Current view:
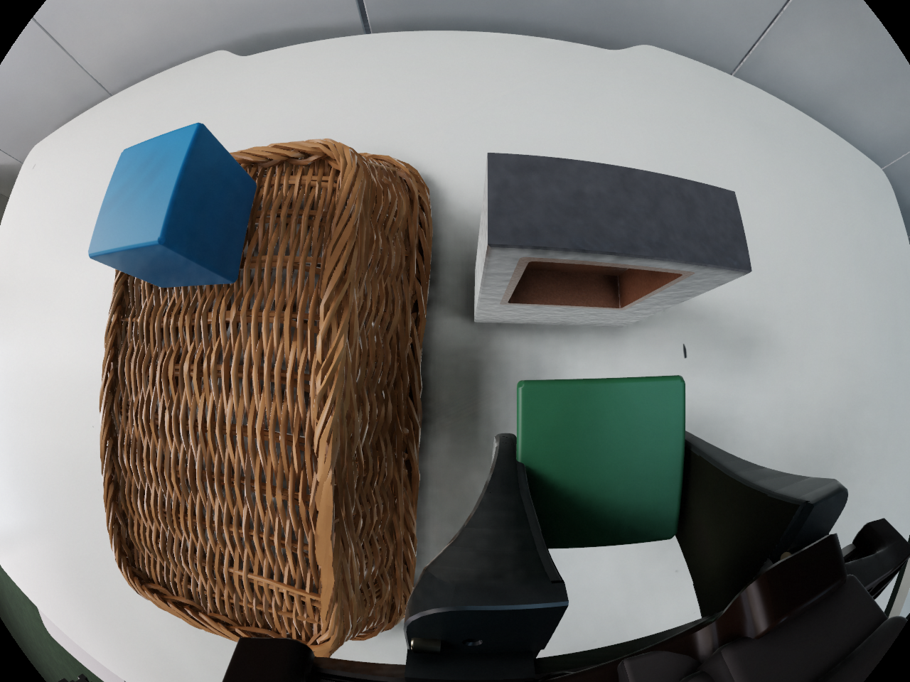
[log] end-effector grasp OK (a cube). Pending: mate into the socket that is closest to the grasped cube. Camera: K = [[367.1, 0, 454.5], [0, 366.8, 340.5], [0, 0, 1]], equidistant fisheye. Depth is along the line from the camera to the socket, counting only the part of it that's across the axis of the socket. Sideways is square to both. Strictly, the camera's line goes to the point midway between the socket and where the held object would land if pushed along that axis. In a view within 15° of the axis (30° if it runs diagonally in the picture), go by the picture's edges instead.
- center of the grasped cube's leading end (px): (589, 379)
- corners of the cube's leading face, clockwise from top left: (516, 379), (686, 374), (635, 379), (517, 382)
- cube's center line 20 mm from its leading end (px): (589, 438)
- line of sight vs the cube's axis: 89°
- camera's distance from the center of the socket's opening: 13.7 cm
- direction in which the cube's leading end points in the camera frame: [0.00, -0.99, 0.13]
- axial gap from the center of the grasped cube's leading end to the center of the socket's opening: 33 mm
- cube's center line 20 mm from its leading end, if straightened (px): (587, 438)
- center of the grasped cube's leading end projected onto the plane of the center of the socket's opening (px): (587, 285)
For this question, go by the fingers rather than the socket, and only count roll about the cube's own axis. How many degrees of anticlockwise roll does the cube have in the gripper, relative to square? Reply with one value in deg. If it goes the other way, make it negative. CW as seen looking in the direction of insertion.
10
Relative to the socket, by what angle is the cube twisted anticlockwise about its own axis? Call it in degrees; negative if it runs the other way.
9
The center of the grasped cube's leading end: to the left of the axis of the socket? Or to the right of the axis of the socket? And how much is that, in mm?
1 mm right
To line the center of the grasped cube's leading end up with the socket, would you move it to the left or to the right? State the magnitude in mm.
1 mm left
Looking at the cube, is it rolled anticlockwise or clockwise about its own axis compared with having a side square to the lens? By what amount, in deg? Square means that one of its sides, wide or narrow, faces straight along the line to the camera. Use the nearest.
11° clockwise
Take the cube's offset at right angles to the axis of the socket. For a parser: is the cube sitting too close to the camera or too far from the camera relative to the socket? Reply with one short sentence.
It is too close to the camera.
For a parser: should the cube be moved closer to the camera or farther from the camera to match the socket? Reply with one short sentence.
It should be moved farther from the camera.
